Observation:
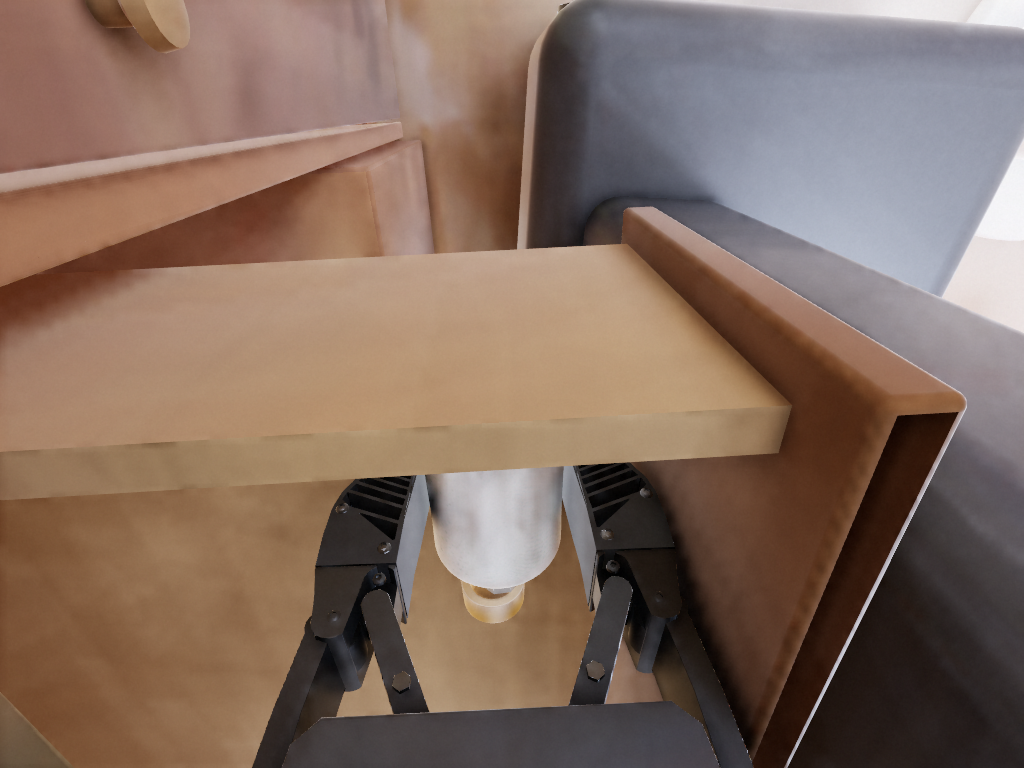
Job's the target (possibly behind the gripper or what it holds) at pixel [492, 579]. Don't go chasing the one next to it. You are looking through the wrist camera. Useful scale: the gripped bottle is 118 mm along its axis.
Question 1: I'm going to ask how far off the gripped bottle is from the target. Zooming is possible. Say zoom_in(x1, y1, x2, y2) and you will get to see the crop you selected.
zoom_in(420, 450, 620, 650)
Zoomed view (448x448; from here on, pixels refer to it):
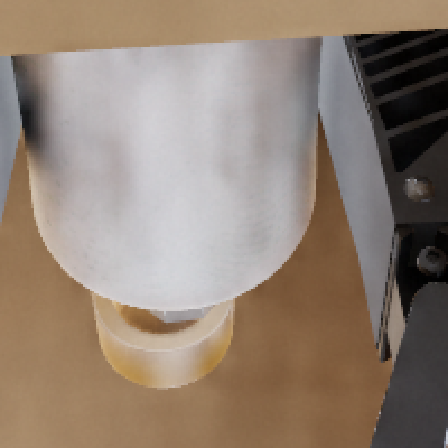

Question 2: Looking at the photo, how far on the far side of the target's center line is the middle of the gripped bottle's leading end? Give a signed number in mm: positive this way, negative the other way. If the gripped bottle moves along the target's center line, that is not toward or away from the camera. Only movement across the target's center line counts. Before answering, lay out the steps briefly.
Leading end at (179, 282), target at (163, 289)
Gap along the axis ≈ 1.4 mm
Pushed straight in, it lands at (179, 287)
Its miss has a component of 0.7 px further from the camera
Scale that way ≈ 4.35 px/mm
Offset = 0.7 / 4.35 = 0.2 mm
Answer: +0.2

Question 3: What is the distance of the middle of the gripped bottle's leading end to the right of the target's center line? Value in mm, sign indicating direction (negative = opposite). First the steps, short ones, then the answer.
Leading end at (179, 282), target at (163, 289)
Gap along the axis ≈ 1.4 mm
Pushed straight in, it lands at (179, 287)
Its miss has a component of 16.5 px to the right
Scale that way ≈ 5.22 px/mm
Offset = 16.5 / 5.22 = 3.2 mm
Answer: +3.2
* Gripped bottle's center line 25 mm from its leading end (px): (174, 189)
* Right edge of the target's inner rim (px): (214, 285)
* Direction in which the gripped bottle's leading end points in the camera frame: [0.02, 0.87, 0.50]
